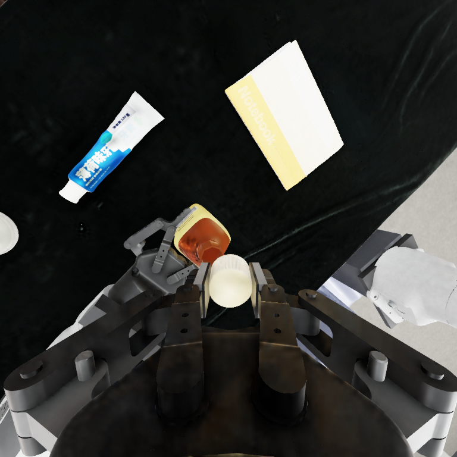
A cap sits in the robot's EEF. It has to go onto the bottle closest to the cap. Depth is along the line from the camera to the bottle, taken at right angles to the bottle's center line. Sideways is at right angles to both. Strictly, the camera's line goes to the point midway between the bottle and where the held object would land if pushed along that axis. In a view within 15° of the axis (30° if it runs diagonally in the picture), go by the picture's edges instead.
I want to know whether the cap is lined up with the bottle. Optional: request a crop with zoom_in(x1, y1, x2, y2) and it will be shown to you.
zoom_in(160, 230, 260, 330)
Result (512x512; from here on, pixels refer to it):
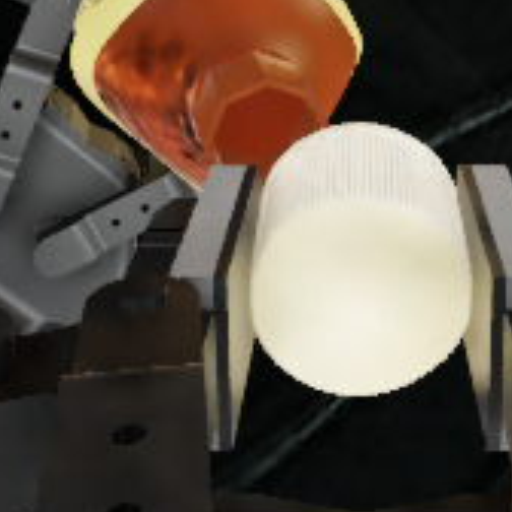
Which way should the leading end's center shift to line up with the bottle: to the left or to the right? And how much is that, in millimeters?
8 mm left
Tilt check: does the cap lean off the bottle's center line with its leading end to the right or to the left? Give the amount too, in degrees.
14° right
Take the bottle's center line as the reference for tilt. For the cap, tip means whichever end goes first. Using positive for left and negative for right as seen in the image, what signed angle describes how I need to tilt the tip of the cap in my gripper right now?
14°
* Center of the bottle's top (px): (269, 142)
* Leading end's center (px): (361, 214)
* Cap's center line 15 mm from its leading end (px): (361, 263)
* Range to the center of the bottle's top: 19.8 cm
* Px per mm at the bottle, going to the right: 5.4
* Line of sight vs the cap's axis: 26°
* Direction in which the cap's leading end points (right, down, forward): [0.01, -0.25, 0.97]
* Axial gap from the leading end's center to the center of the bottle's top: 37 mm
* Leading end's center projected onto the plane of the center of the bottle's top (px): (313, 136)
